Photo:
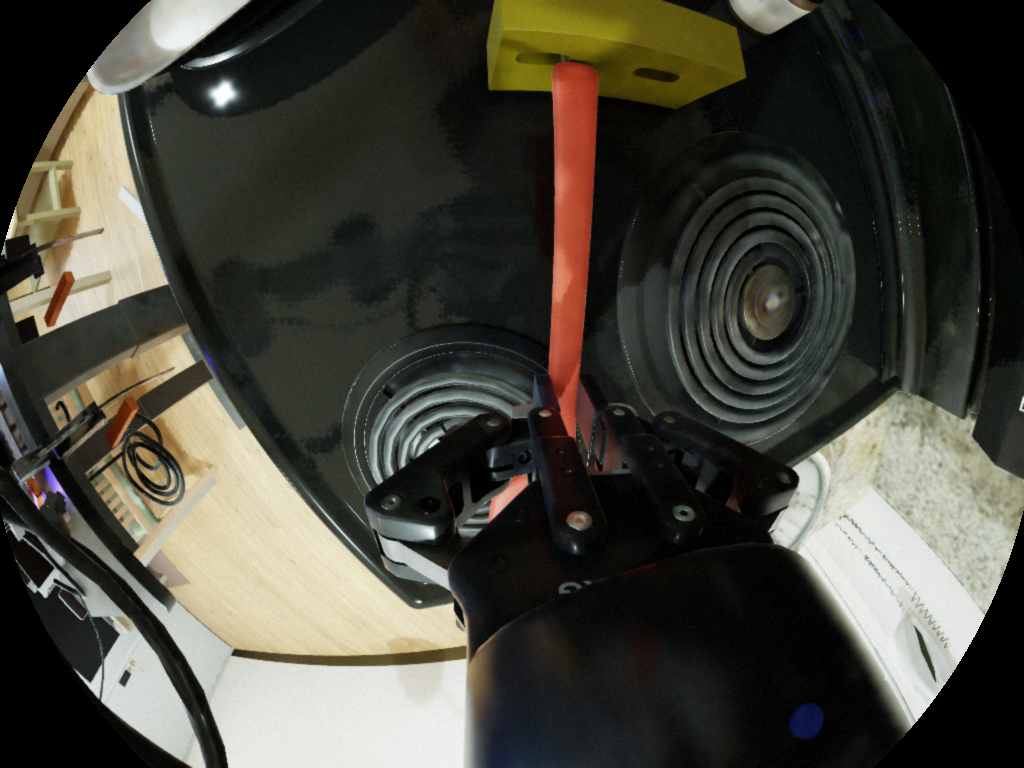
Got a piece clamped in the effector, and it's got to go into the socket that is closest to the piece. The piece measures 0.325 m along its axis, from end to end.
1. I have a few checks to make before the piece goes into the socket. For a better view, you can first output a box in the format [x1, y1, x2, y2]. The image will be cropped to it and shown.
[460, 40, 670, 250]
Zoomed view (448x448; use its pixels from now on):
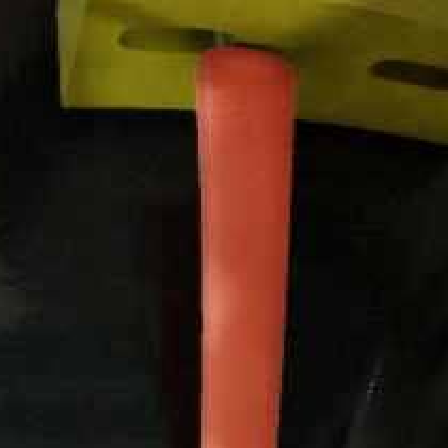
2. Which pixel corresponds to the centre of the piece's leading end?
(245, 52)
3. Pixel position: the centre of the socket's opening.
(177, 40)
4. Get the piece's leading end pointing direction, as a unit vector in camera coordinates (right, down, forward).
[0.02, -0.91, -0.40]
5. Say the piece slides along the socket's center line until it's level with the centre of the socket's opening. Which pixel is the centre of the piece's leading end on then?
(244, 37)
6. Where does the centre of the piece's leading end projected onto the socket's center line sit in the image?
(178, 54)
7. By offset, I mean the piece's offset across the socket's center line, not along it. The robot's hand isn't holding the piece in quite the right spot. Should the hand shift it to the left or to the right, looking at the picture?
It should shift it to the left.
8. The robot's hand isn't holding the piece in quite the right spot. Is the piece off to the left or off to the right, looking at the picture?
It's off to the right.
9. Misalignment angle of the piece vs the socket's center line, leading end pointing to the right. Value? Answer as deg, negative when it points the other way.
4
